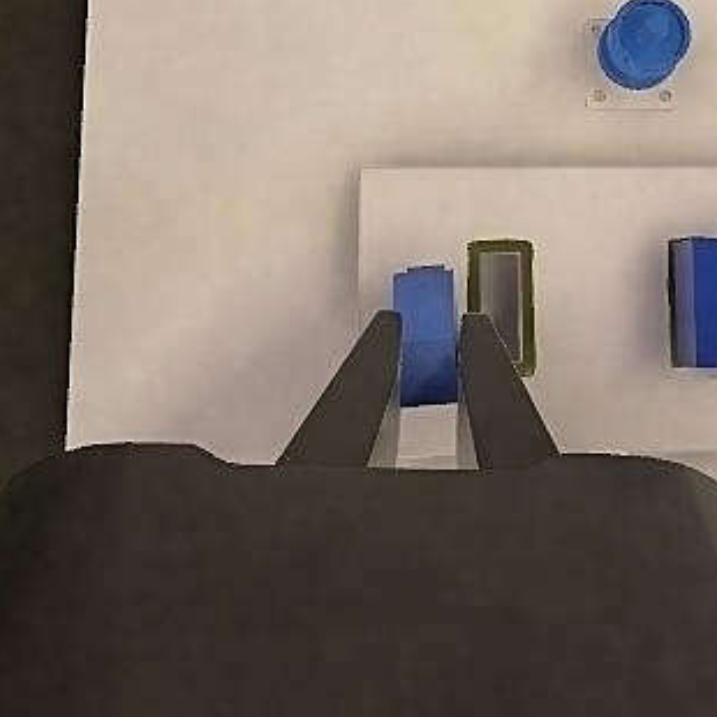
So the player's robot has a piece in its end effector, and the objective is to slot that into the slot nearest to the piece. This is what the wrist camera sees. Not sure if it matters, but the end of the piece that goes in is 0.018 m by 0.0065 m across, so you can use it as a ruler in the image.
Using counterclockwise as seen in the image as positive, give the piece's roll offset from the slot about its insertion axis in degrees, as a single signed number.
6
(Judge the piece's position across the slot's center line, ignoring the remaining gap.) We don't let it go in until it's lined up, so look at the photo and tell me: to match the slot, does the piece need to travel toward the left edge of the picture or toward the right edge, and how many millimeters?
Toward the right edge, 12 mm
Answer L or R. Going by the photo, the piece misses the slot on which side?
L
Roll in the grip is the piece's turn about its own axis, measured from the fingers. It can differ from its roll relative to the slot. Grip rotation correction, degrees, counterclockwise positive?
-8°
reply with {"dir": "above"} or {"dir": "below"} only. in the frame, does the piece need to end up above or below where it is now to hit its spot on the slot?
{"dir": "above"}
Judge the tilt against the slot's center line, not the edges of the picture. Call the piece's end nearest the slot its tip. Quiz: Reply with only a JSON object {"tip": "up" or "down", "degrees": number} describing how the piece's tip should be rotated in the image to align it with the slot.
{"tip": "down", "degrees": 17}
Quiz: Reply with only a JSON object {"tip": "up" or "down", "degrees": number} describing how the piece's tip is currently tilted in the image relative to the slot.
{"tip": "up", "degrees": 17}
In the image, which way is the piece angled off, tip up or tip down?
Tip up
